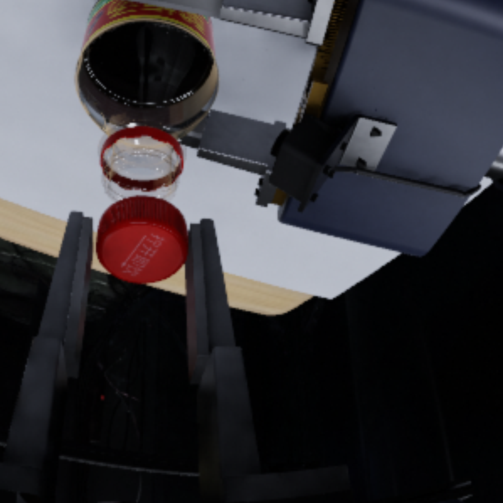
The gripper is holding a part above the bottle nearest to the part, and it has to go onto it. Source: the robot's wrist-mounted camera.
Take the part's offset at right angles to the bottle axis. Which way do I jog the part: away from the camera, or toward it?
toward

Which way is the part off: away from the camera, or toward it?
away

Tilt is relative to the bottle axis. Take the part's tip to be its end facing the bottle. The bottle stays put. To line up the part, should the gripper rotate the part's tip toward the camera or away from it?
Rotate the tip 15° toward the camera.

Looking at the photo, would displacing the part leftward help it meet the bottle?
Yes

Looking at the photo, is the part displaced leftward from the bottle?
No
